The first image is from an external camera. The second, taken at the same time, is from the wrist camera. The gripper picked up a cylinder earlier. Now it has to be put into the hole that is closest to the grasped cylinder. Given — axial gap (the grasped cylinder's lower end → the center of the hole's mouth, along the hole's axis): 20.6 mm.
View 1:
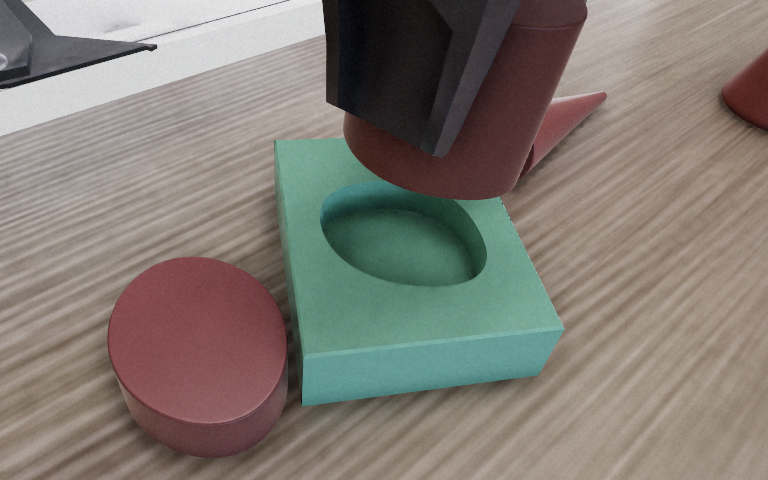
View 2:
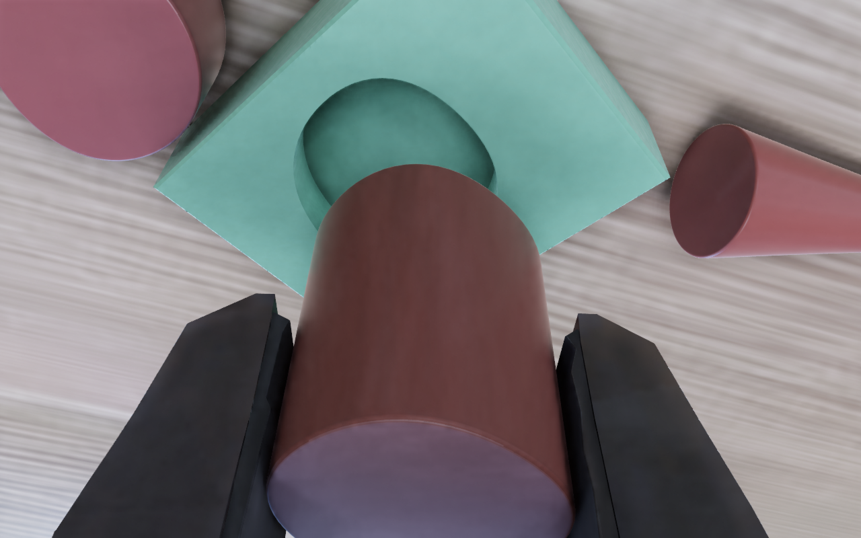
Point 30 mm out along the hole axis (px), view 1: (422,128)
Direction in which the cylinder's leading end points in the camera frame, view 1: [-0.17, 0.65, 0.74]
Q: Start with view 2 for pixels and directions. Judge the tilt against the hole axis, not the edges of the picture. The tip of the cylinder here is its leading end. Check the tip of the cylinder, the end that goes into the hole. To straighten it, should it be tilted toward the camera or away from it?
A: Away from it
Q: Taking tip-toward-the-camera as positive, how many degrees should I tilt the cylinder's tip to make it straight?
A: -4 degrees
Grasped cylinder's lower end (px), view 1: (427,149)
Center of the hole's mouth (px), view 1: (402,229)
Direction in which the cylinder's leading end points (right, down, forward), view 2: [0.04, -0.71, 0.70]
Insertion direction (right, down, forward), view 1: [-0.12, 0.69, 0.72]
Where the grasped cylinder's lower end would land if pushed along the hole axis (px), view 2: (429,189)
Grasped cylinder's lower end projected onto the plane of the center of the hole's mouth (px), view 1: (414,215)
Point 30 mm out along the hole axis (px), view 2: (378,311)
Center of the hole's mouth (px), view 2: (392,189)
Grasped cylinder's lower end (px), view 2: (425,268)
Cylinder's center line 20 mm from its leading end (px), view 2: (418,375)
